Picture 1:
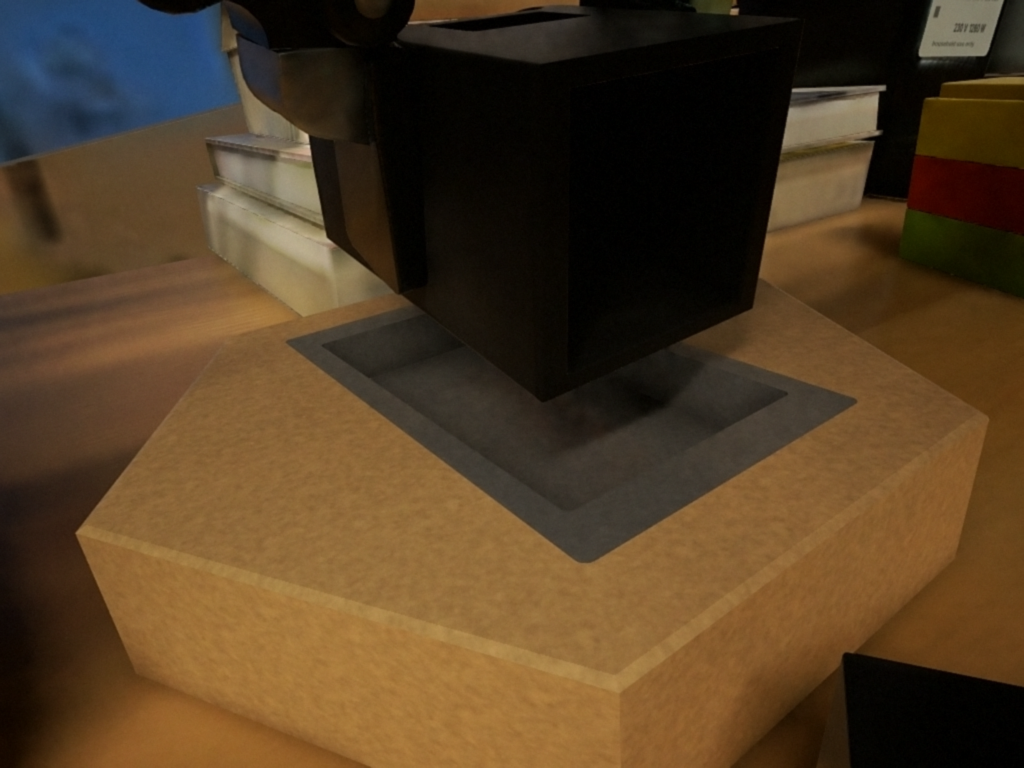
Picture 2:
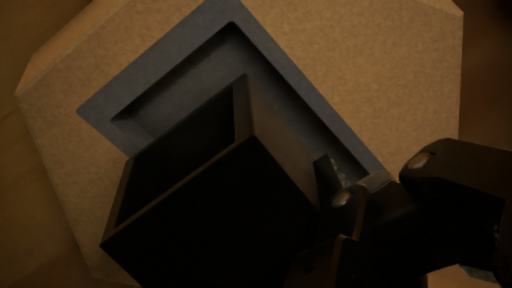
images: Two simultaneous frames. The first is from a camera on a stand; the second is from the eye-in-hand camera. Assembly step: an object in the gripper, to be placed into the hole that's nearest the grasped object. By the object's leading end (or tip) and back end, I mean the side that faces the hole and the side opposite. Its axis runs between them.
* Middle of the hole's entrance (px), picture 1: [520, 365]
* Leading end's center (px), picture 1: [510, 268]
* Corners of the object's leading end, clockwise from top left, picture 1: [325, 239], [494, 194], [757, 308], [540, 405]
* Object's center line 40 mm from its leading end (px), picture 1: [497, 40]
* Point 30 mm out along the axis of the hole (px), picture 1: [507, 209]
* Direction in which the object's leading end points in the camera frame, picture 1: [0.05, 0.83, 0.55]
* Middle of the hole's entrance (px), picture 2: [258, 160]
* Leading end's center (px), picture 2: [267, 213]
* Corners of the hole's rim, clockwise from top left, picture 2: [107, 119], [232, 19], [389, 195], [277, 266]
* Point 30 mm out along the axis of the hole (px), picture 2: [269, 220]
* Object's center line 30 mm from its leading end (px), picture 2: [276, 272]
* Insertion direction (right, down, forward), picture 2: [-0.10, -0.55, 0.83]
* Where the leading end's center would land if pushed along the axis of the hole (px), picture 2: [261, 180]
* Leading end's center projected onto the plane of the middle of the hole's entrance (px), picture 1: [517, 349]

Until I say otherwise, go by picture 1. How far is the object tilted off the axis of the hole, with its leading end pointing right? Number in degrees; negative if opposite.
-1

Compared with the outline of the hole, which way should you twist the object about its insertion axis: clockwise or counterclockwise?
Twist it counterclockwise.

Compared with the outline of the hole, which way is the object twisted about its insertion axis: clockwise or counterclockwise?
It's twisted clockwise.

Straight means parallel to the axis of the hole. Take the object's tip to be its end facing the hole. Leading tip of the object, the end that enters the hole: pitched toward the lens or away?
Away

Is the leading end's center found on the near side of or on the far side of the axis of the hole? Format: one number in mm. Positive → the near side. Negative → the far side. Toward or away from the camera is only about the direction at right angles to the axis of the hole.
-8.2

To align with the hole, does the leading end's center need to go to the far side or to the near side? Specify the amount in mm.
Near side, 8.2 mm

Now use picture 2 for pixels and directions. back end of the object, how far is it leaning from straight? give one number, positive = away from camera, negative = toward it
-9°

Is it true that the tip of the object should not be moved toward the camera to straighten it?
No
